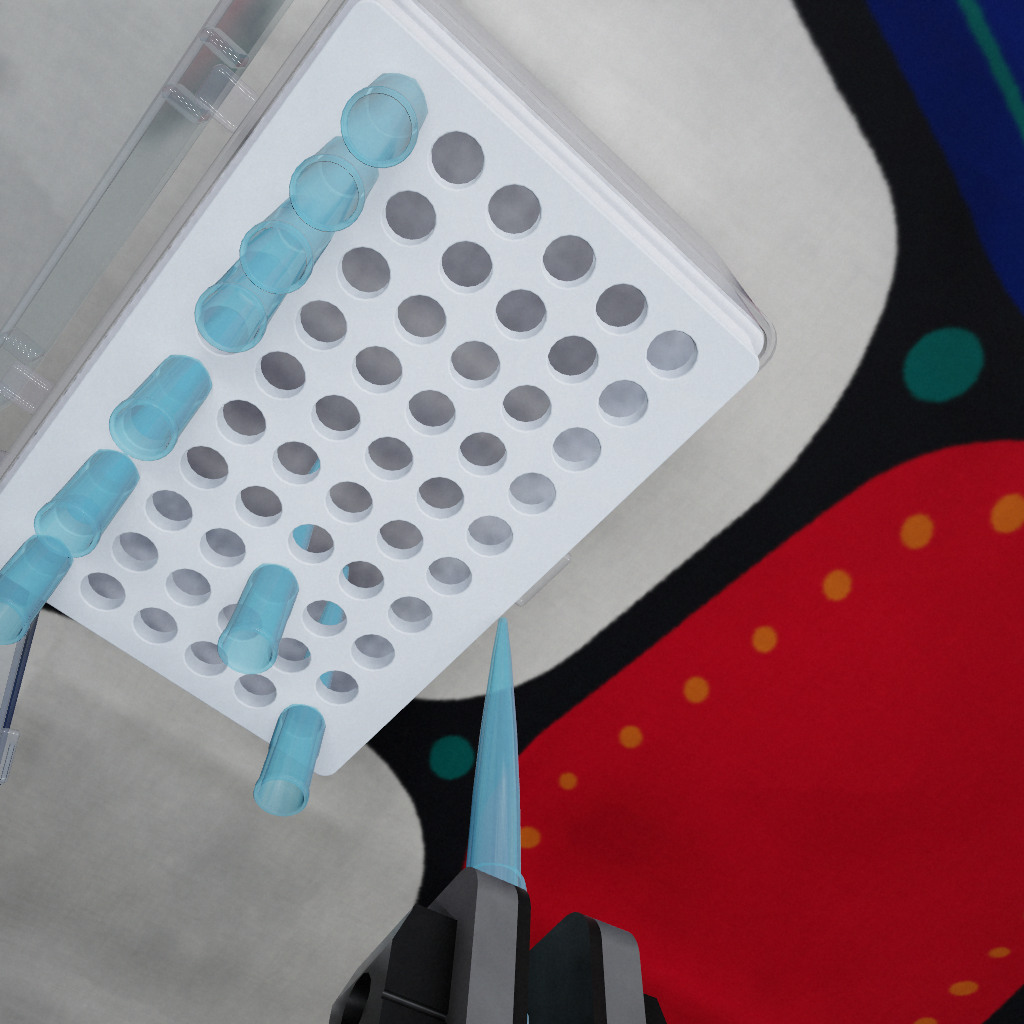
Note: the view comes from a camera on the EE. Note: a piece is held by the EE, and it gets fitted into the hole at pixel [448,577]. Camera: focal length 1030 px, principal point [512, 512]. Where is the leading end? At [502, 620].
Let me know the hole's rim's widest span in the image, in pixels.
45 px

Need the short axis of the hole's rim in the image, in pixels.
38 px

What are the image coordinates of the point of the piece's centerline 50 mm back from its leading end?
[493, 870]

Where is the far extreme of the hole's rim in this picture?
[447, 596]

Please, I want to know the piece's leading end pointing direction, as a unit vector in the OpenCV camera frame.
[0.02, -0.55, 0.83]

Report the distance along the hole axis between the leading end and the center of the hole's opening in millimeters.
3 mm

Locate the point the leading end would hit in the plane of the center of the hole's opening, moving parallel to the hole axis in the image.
[503, 609]

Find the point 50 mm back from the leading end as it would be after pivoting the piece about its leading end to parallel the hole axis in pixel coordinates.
[493, 844]

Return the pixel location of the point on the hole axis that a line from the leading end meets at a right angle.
[447, 588]

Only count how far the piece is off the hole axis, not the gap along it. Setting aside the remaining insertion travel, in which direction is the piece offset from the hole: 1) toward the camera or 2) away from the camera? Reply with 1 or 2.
2

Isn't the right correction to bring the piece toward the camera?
Yes

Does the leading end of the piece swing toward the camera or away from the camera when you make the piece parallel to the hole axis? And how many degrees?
away, 6°

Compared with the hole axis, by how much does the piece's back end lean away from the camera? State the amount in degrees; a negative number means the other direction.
+6

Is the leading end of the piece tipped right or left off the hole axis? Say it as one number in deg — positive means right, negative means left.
0
